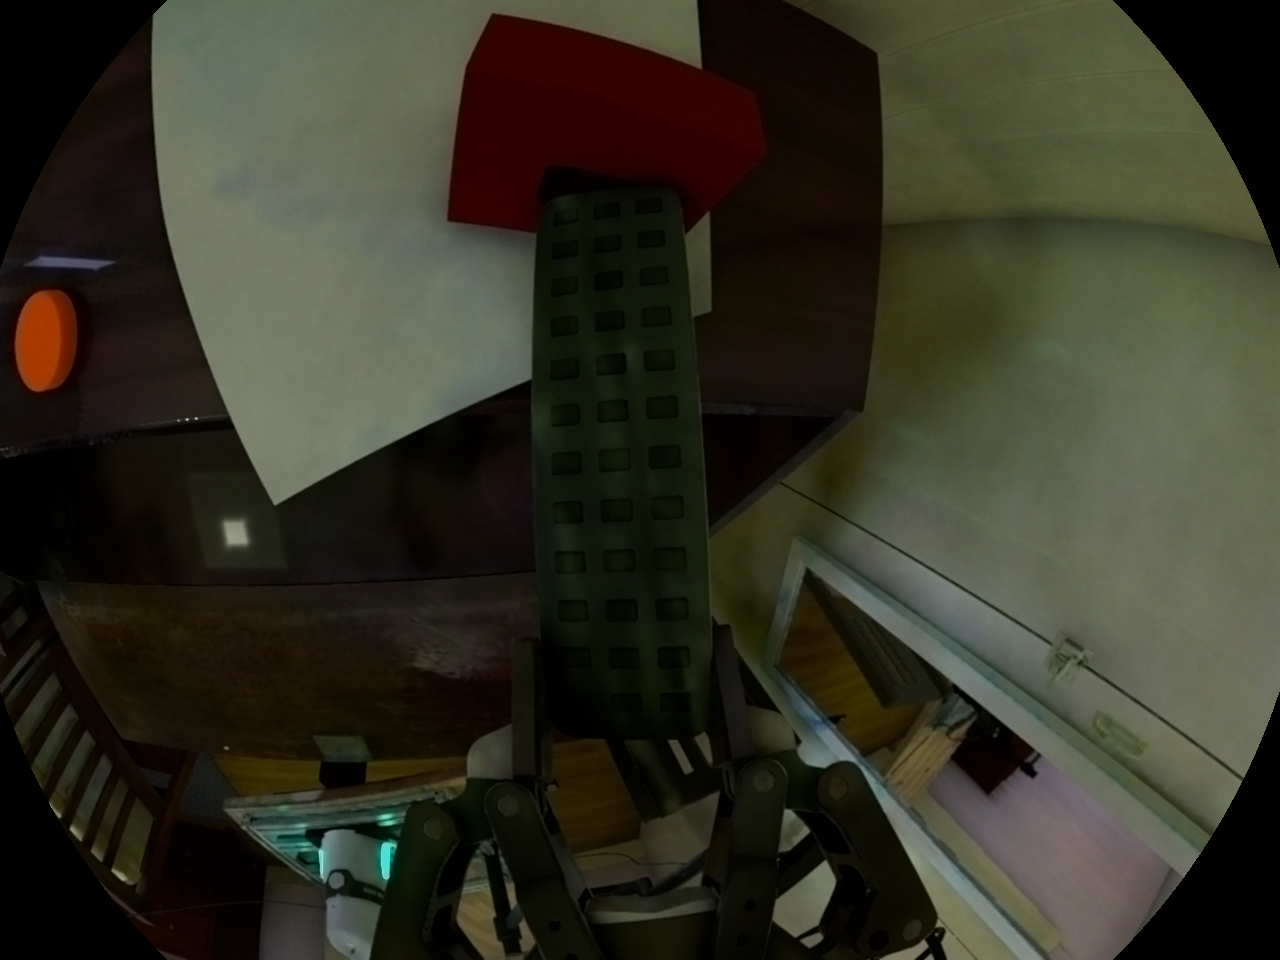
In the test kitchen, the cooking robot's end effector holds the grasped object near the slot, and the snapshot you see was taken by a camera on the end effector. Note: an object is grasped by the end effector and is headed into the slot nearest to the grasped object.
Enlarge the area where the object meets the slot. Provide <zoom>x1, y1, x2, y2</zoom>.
<zoom>280, 30, 930, 680</zoom>
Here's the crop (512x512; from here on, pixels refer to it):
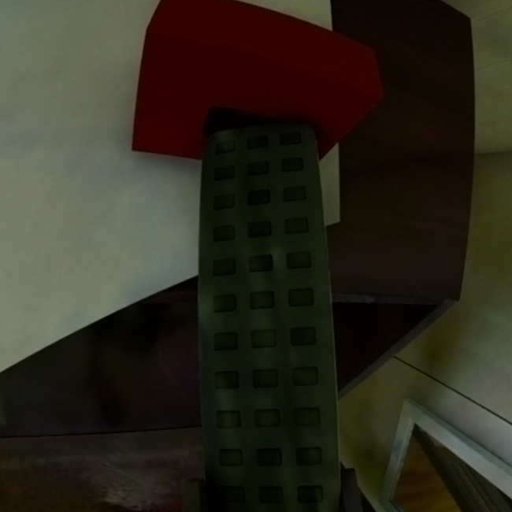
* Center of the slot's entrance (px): (260, 133)

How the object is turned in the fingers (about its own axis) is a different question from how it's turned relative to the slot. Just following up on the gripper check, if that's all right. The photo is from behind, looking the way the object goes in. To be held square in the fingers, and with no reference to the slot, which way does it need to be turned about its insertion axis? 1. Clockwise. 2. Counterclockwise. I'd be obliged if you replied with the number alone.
1

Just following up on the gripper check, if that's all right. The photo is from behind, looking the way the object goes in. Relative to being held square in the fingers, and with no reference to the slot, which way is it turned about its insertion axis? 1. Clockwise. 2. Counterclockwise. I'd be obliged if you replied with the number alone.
2
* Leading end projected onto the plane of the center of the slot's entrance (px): (261, 132)
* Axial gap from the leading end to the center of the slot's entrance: 2.4 mm

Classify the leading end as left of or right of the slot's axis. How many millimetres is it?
0.4 mm right
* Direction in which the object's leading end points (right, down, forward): [-0.04, -1.00, 0.08]
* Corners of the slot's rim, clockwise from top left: (211, 104), (323, 133), (300, 159), (199, 137)
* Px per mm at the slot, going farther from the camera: 1.4
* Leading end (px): (260, 136)

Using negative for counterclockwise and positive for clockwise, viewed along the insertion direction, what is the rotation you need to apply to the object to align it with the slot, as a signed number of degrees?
+29.7°

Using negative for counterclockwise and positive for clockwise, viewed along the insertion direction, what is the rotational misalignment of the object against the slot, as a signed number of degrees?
-29.7°
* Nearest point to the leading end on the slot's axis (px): (259, 137)
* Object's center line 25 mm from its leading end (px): (262, 184)
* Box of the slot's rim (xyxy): [199, 104, 323, 159]

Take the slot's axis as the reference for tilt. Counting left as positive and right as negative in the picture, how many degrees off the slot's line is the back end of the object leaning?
-3.5°
